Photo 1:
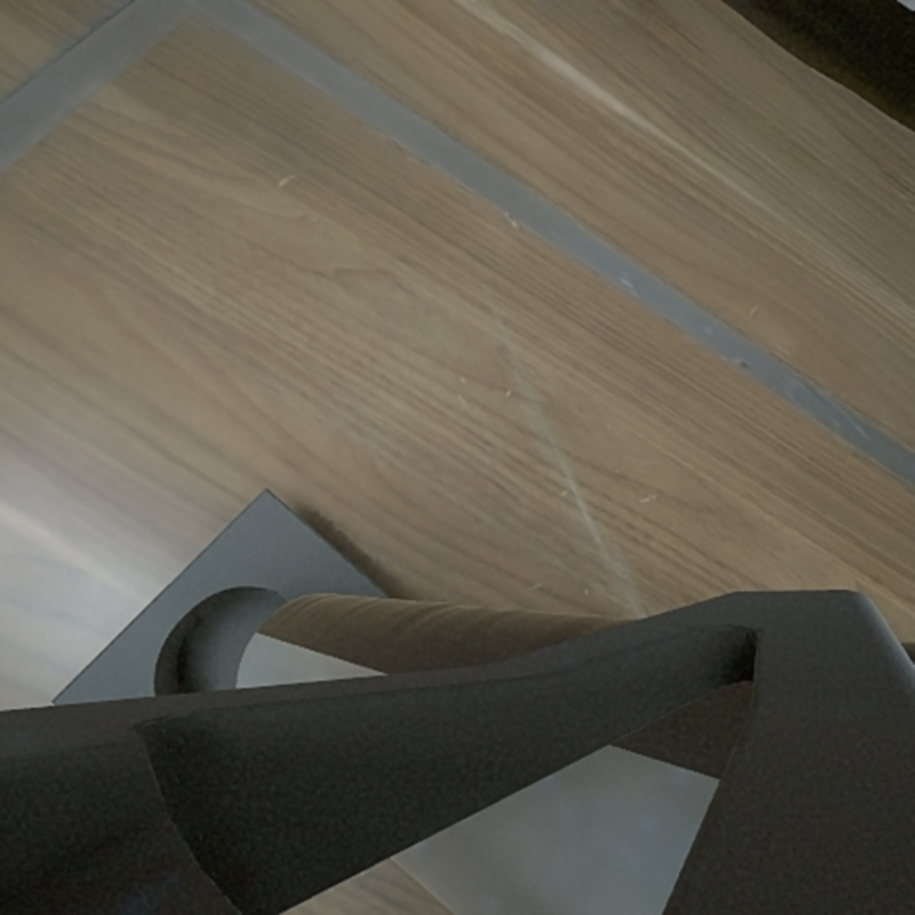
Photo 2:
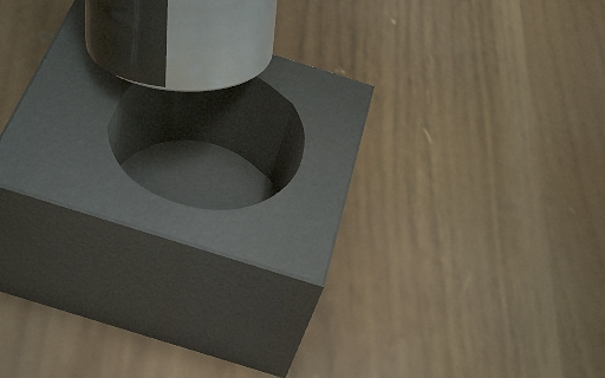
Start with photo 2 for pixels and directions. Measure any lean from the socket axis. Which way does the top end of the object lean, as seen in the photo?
Left

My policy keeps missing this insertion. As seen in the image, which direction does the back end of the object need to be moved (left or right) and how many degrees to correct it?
Right, 7 degrees

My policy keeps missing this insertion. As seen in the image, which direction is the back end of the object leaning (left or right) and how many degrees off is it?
Left, 7 degrees

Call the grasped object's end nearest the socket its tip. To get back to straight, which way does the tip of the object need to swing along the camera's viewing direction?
Away from the camera

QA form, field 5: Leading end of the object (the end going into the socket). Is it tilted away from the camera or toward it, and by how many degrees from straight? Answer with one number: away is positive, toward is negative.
-18°

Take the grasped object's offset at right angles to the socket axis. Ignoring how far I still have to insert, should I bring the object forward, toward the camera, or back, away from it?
I should bring it forward.

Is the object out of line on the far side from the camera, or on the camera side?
On the far side from the camera, 18.7 mm.

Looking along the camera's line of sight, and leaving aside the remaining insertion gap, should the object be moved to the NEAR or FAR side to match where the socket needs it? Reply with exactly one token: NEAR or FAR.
NEAR

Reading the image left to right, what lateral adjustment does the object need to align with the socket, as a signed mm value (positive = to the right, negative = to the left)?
+10.8 mm

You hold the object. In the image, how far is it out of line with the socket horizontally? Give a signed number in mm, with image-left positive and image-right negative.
+10.8 mm
